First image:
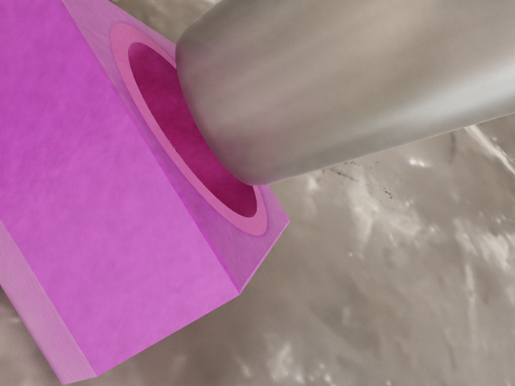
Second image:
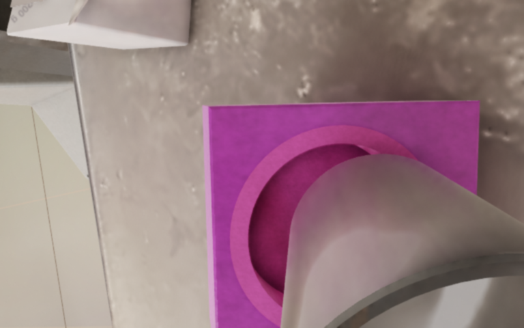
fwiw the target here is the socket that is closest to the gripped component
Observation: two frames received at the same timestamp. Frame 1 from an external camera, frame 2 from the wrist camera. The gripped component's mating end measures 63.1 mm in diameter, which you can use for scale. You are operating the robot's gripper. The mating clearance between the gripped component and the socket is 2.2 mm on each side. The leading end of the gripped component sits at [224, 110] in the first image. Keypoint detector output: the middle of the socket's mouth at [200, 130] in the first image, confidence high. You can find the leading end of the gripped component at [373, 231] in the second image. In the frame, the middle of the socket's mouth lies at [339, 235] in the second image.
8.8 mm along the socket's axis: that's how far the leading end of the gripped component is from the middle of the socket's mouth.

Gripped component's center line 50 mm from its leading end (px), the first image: [359, 43]
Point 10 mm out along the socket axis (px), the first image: [224, 113]
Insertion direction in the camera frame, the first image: [-0.83, 0.52, 0.21]
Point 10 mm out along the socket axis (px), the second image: [347, 242]
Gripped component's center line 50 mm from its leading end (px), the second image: [413, 312]
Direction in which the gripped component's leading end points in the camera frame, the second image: [0.00, -0.29, 0.96]
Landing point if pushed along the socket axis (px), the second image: [364, 225]
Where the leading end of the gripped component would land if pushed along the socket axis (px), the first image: [204, 124]
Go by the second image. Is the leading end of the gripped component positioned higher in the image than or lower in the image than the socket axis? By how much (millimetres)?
Higher, 3.2 mm
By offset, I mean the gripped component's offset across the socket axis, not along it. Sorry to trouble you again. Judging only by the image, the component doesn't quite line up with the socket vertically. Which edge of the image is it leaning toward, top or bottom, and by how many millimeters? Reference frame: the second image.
Top, 3.2 mm
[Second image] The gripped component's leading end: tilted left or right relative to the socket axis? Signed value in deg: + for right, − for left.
9
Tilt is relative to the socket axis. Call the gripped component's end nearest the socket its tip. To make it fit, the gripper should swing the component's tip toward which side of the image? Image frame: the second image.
Left
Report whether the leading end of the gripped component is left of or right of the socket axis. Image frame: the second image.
Right
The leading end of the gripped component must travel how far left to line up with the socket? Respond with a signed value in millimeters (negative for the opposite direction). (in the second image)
9.7
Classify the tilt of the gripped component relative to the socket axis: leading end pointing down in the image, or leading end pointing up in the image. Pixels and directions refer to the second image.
Up
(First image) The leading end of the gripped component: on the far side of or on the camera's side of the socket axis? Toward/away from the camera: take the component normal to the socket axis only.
Far side
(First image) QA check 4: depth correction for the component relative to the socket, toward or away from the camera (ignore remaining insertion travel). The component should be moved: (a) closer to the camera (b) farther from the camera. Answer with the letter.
a
